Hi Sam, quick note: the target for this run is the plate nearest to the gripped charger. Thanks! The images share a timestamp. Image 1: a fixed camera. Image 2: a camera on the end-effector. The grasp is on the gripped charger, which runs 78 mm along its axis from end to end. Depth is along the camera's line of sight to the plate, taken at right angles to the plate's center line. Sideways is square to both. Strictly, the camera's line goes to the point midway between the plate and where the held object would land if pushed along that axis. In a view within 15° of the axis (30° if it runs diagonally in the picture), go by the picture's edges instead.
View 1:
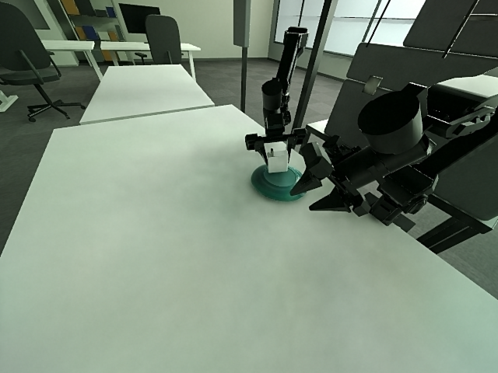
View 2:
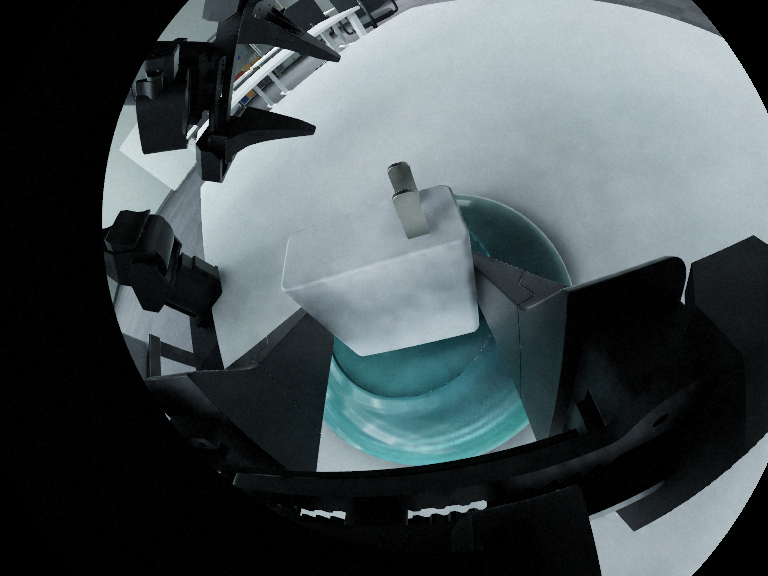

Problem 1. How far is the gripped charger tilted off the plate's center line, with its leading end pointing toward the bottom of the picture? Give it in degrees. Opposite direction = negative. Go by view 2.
10
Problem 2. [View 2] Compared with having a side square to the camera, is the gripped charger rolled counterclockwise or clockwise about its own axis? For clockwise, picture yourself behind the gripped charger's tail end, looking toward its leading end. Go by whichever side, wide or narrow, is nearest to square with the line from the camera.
Clockwise
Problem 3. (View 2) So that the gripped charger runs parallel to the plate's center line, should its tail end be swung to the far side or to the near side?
Far side
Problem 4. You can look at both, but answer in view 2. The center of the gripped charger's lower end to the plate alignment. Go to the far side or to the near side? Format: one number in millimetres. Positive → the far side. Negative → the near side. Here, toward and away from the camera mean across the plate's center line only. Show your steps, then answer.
View 2: leading end at [413, 320], plate at [405, 300]
View 1: leading end at [277, 169], plate at [279, 175]
Let g be the gap along the axis, d the offset away from view 2's camera, and s the offset downward in view 2
s ≈ 5.1 mm
In view 2 it looks -9.3 mm out along the axis: 0.56 g + 0.83 d - 0.02 s = -9.3
In view 1 it looks 16.3 mm out along the axis: 0.78 g - 0.38 d + 0.5 s = 16.3
Solving: g = 9.2 mm, d = -17.3 mm
=> 17.3
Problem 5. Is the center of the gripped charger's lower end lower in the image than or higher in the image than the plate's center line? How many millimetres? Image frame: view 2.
5.1 mm lower
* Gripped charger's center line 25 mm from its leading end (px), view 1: [277, 163]
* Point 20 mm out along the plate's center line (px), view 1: [280, 170]
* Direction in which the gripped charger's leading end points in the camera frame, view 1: [0.12, 0.66, 0.74]
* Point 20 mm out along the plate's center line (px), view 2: [387, 284]
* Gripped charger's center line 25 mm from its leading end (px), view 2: [398, 294]
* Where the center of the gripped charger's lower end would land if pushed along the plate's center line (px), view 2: [420, 326]
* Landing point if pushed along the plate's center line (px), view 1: [276, 171]
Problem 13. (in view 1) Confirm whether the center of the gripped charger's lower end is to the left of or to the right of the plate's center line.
Left
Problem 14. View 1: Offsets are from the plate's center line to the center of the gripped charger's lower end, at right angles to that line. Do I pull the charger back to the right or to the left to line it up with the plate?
right
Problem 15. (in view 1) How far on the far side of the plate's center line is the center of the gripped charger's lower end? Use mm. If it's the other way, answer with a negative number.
14.6
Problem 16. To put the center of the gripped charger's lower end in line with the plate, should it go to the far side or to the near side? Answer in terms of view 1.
Near side
